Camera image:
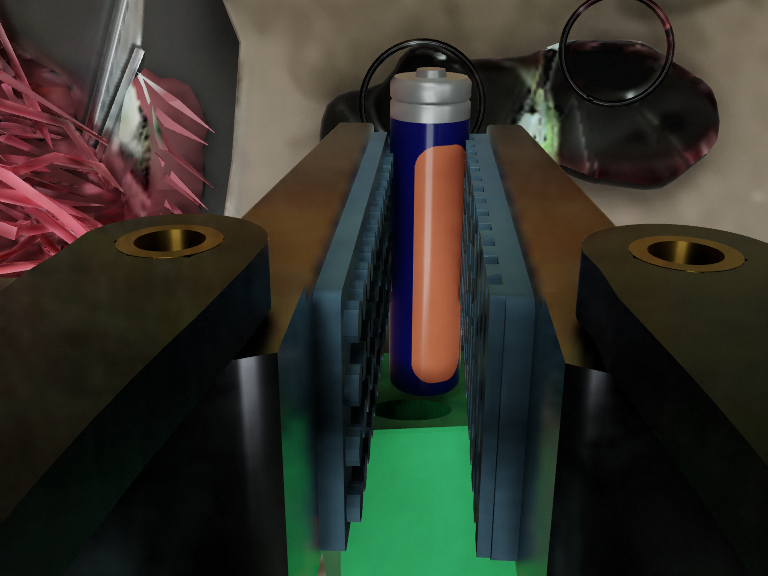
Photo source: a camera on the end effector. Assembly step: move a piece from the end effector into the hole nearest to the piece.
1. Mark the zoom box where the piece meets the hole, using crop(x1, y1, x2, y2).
crop(260, 110, 650, 500)
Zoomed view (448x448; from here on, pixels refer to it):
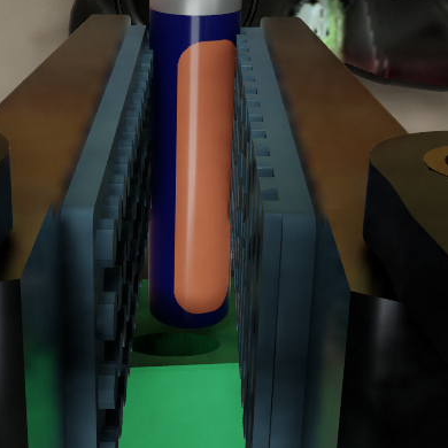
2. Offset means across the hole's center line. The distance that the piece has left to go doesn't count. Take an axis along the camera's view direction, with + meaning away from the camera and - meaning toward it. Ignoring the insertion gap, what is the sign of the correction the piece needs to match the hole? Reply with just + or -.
-
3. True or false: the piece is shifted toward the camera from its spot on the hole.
False
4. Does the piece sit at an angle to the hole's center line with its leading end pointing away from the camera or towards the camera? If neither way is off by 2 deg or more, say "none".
Away
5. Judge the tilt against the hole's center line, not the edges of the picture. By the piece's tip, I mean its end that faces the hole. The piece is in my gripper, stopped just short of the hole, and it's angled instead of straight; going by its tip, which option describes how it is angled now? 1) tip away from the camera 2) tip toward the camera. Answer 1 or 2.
1
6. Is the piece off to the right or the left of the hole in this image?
The right
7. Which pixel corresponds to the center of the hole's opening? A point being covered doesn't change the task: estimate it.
[173, 344]
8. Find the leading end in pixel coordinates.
[188, 311]
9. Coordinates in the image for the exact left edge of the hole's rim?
[126, 343]
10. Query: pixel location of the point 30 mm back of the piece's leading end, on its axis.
[193, 80]
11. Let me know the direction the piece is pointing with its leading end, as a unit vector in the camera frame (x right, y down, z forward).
[0.00, 0.93, 0.37]
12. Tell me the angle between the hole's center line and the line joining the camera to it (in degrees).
75 deg
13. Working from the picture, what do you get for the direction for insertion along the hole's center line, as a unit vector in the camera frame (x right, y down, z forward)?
[0.00, 0.99, 0.11]
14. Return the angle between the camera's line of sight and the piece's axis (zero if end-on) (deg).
62 deg
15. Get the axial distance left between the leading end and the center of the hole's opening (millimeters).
2.5 mm
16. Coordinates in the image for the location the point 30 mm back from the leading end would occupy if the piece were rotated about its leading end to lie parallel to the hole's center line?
[189, 73]
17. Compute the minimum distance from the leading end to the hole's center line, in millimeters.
6.8 mm
